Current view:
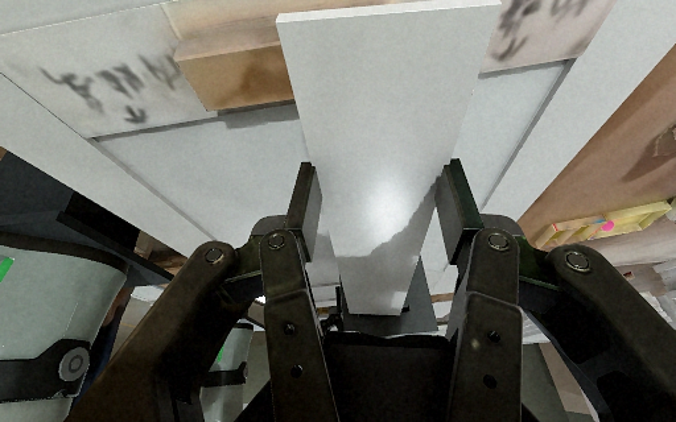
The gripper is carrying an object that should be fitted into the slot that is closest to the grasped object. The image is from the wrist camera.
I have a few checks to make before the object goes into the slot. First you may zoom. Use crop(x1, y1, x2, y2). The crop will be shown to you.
crop(300, 240, 440, 380)
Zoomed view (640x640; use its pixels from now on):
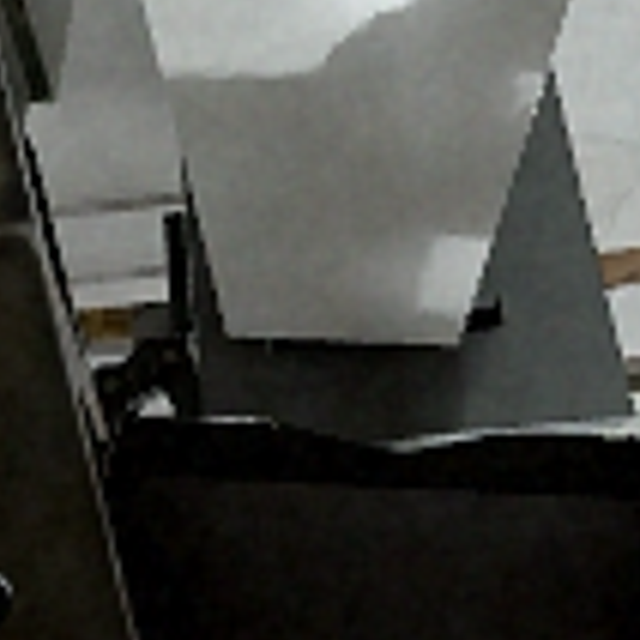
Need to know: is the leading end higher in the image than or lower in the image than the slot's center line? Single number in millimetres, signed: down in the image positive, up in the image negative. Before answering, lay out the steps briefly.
Leading end at [342, 330], slot at [382, 323]
Gap along the axis ≈ 6.7 mm
Pushed straight in, it lands at [342, 335]
Its miss has a component of 11.6 px down in the image
Scale that way ≈ 4.33 px/mm
Offset = 11.6 / 4.33 = 2.7 mm
=> 2.7
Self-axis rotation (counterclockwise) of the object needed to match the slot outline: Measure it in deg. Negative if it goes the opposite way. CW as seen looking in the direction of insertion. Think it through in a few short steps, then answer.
Across its leading end, its midline runs from [228, 326] to [457, 335]
Matched to the slot, that would run from [228, 341] to [456, 319]
So it's rolled about 8° clockwise
=> 8
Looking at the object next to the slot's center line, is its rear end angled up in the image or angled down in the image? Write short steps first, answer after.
Leading end at [342, 330]
50 mm back along its center line: [343, 267]
If it were straight, that would be at [336, 285]
The difference has a component of 17.9 px up in the image
At about 5.01 px/mm, that's 17.9 / 5.01 = 3.6 mm
Its rear end leans asin(3.6 / 50) = 4° that way, so its leading end points down in the image
=> up
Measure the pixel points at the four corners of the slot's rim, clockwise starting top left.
[263, 319], [497, 293], [504, 327], [267, 352]
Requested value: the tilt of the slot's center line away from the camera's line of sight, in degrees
10
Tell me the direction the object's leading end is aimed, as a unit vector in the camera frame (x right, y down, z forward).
[0.10, 0.55, 0.83]
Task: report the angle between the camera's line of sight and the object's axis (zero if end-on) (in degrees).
14
